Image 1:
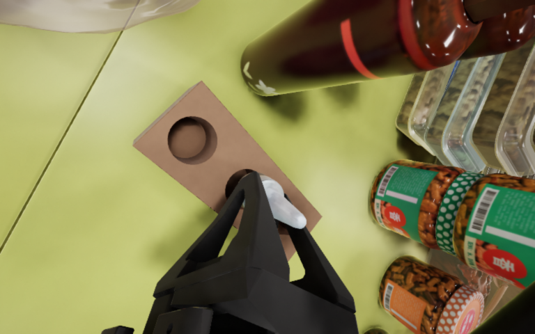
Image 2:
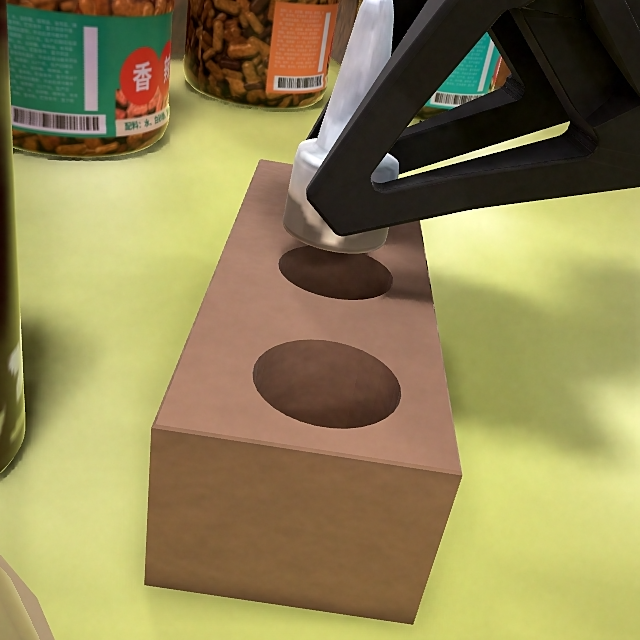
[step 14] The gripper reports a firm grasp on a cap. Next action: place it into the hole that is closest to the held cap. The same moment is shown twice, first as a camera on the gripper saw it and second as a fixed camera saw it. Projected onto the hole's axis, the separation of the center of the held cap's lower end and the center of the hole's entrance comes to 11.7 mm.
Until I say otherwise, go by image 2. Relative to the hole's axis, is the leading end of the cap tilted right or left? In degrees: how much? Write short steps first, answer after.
Leading end at (334, 231)
50 mm back along its center line: (372, 35)
If it were straight, that would be at (368, 35)
The difference has a component of 4.5 px right
At about 4.29 px/mm, that's 4.5 / 4.29 = 1.0 mm
Its back end leans asin(1.0 / 50) = 1° that way, so its leading end points left
=> left, 1°

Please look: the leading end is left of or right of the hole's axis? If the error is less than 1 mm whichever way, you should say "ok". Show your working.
Leading end at (334, 231), hole at (336, 270)
Gap along the axis ≈ 11.7 mm
Pushed straight in, it lands at (327, 270)
Its miss has a component of 8.8 px left
Scale that way ≈ 3.64 px/mm
Offset = 8.8 / 3.64 = 2.4 mm
=> left

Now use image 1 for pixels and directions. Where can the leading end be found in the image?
(253, 190)

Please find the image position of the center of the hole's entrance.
(245, 189)

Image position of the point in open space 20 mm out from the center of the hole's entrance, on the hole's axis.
(256, 196)

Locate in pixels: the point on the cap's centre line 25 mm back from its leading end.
(270, 202)

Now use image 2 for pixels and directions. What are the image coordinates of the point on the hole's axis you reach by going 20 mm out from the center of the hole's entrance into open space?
(348, 203)

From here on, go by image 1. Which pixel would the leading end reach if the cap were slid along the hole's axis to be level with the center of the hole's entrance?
(246, 186)
